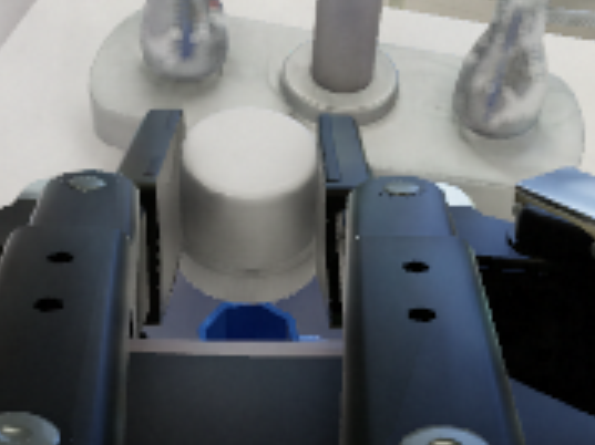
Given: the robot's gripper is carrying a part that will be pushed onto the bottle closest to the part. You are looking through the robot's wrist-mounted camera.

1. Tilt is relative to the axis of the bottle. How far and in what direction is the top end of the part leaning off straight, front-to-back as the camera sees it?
3° away from the camera

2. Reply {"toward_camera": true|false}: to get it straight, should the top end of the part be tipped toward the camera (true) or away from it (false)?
{"toward_camera": true}
